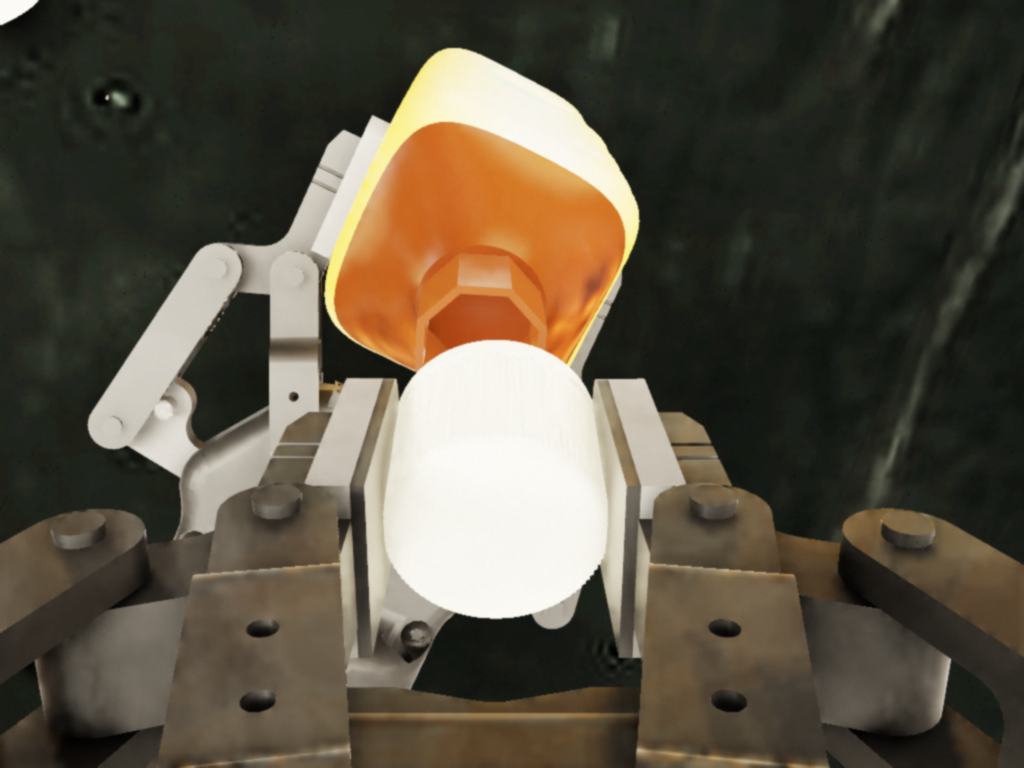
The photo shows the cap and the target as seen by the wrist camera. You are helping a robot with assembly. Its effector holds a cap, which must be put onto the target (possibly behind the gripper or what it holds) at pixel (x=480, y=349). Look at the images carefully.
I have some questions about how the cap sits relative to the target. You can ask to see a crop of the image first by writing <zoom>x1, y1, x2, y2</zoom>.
<zoom>320, 200, 710, 590</zoom>
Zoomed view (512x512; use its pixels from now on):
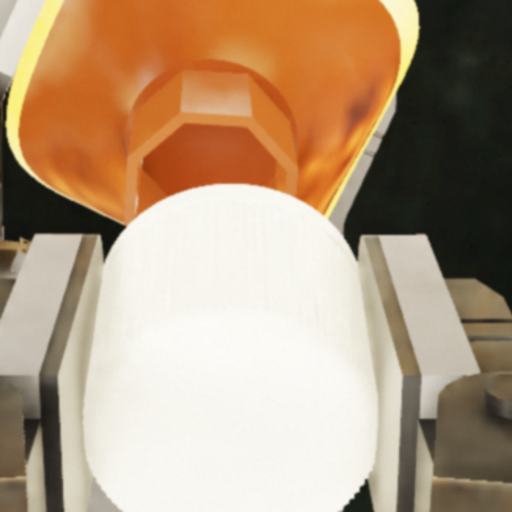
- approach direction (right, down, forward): [-0.02, -0.36, 0.93]
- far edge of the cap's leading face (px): (231, 406)
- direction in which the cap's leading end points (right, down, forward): [-0.02, -0.50, 0.87]
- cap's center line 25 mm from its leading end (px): (231, 439)
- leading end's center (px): (230, 299)
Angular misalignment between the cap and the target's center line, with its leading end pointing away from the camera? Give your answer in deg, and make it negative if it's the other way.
-9
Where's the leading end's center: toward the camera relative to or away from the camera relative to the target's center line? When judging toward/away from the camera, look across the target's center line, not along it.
away
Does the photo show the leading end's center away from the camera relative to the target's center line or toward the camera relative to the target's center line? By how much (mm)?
away, 2.3 mm
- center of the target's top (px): (210, 196)
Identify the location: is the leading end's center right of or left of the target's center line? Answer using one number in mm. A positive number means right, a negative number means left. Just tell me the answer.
+2.4
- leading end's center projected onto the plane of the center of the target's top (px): (228, 213)
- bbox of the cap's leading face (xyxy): [99, 183, 362, 405]
